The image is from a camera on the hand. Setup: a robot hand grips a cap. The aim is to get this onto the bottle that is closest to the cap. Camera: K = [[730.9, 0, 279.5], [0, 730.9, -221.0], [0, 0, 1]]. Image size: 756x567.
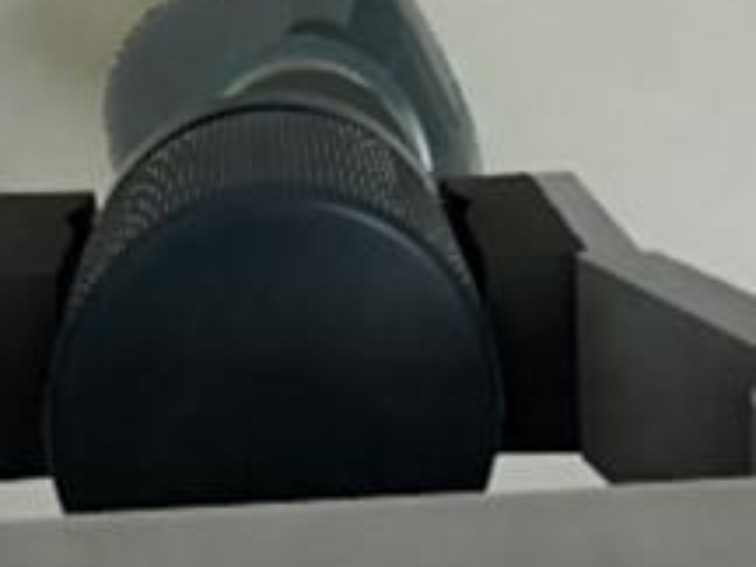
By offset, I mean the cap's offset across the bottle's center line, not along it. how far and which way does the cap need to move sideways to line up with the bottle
5.2 mm right

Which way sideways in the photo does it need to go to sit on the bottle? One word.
right

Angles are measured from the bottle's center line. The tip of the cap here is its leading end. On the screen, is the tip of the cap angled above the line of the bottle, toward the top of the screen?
Yes

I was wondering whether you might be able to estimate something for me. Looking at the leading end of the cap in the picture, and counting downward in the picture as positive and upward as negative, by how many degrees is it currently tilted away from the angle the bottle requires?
-15°

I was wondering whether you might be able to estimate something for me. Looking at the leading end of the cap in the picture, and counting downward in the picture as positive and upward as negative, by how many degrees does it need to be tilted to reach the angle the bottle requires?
+15°

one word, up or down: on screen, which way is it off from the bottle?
down

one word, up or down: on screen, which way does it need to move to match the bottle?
up
